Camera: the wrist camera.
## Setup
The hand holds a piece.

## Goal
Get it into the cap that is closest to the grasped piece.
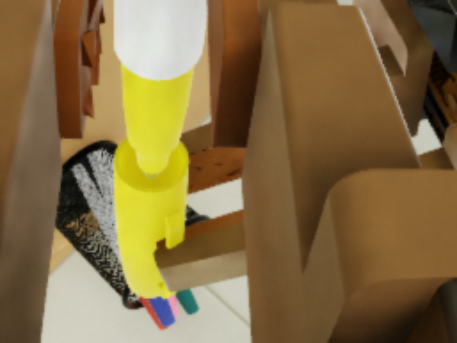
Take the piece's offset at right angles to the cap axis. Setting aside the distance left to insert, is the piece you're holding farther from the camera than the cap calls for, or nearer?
Nearer
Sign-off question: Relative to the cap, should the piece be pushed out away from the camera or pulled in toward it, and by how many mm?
Out away from the camera, 3.7 mm
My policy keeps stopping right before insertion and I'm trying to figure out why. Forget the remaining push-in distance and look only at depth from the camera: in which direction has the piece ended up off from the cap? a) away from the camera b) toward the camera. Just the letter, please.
b
